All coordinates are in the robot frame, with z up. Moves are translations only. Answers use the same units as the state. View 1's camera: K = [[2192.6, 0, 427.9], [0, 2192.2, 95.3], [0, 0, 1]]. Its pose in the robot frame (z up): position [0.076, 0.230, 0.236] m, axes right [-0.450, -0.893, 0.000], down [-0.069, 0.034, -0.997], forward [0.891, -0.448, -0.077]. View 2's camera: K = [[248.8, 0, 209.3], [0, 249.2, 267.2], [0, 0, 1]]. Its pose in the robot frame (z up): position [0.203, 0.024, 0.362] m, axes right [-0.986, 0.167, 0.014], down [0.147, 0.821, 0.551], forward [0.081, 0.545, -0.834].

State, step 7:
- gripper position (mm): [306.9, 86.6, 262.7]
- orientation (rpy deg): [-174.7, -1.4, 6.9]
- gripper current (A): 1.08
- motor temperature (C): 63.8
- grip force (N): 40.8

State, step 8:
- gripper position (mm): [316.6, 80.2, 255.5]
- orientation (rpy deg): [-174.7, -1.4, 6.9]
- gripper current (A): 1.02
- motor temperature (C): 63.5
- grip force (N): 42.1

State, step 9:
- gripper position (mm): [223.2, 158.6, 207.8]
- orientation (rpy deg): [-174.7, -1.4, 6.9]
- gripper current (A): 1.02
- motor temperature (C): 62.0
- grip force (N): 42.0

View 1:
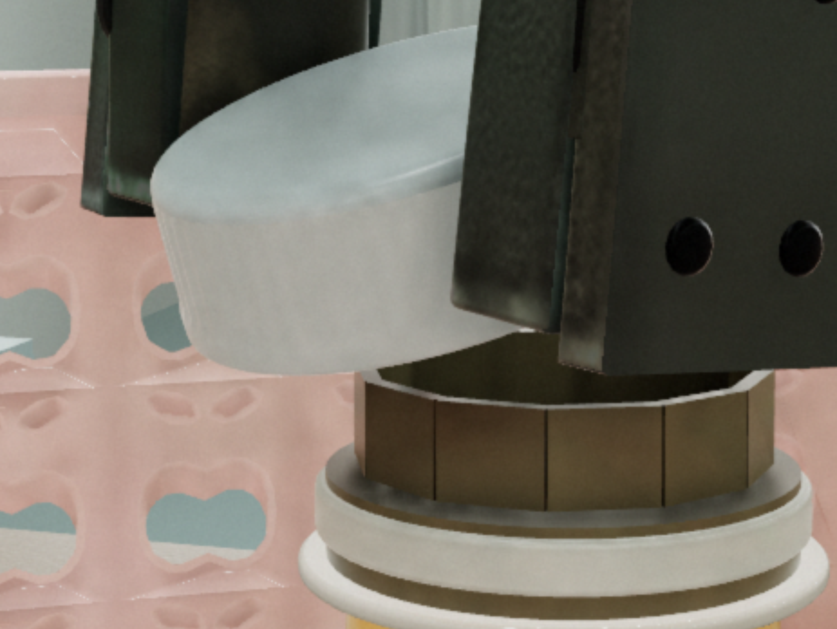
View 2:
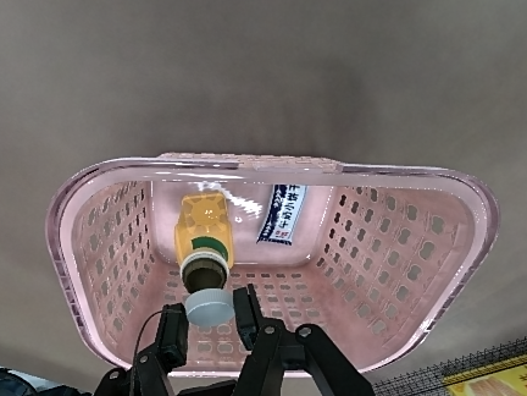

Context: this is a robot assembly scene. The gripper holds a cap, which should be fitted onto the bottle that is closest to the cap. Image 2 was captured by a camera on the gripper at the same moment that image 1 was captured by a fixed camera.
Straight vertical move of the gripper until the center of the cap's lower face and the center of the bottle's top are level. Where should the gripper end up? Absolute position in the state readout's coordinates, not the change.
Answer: [223.2, 158.6, 198.4]
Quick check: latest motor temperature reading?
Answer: 62.0 C
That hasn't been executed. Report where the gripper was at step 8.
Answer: [316.6, 80.2, 255.5]
